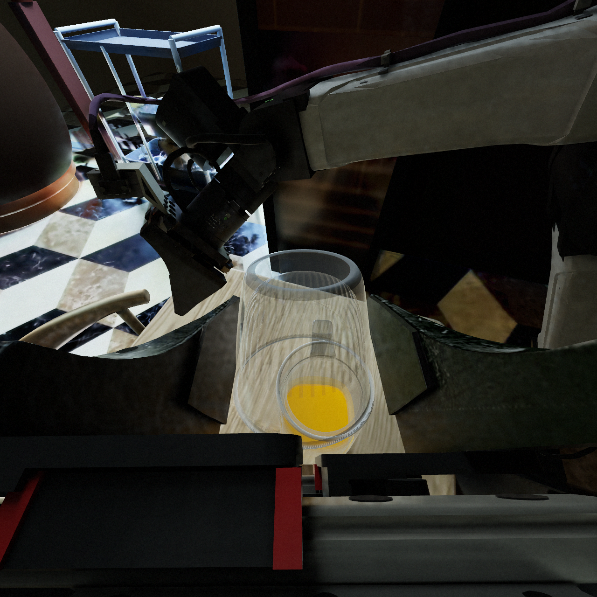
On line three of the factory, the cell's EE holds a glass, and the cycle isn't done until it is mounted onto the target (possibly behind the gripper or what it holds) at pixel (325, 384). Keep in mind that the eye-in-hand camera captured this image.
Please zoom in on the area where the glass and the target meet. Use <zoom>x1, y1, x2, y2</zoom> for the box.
<zoom>130, 170, 450, 490</zoom>
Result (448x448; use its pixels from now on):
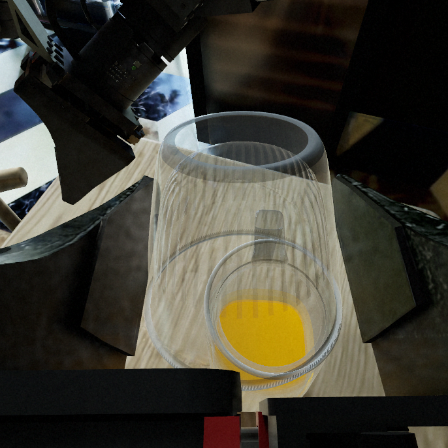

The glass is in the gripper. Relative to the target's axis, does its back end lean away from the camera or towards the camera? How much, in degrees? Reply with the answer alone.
away, 23°

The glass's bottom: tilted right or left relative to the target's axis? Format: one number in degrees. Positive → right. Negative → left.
6

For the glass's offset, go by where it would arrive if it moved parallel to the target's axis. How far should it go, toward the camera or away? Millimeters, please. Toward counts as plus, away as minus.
-10 mm

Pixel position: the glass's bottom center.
(242,293)

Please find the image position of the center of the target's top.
(272,300)

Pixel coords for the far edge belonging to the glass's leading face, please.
(259,234)

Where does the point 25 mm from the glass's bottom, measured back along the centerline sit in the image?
(242,252)

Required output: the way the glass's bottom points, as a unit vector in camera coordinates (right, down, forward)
[0.02, 0.87, 0.50]

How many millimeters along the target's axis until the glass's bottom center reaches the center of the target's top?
32 mm

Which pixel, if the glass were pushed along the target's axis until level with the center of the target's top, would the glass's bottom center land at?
(241,313)
